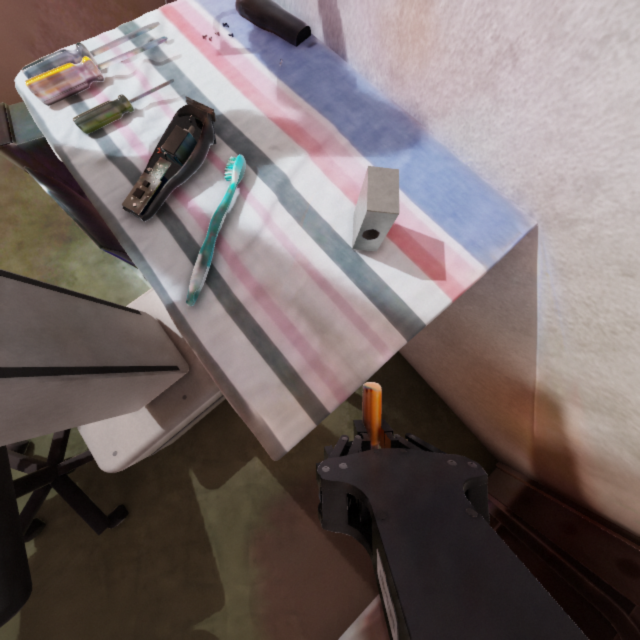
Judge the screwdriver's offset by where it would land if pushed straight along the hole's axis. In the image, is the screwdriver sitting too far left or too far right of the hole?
Right
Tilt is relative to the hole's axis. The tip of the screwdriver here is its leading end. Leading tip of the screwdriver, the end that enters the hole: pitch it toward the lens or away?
Away
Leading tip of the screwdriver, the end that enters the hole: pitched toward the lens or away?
Toward the lens
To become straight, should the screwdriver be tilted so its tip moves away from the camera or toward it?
It should be tilted so its tip moves away from the camera.
